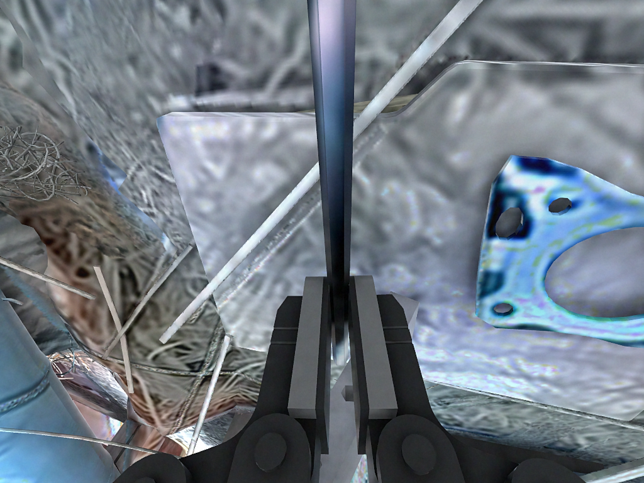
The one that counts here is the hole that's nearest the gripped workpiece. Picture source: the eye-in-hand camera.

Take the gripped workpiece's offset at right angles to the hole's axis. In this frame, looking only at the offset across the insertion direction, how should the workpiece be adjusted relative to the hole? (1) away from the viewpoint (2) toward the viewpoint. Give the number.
2
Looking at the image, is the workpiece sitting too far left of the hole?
Yes
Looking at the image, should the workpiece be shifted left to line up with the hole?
No
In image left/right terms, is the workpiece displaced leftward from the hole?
Yes
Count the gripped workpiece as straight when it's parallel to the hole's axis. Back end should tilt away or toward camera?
away
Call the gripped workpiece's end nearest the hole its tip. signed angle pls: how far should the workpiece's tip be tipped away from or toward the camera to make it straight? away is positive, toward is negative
-9.9°
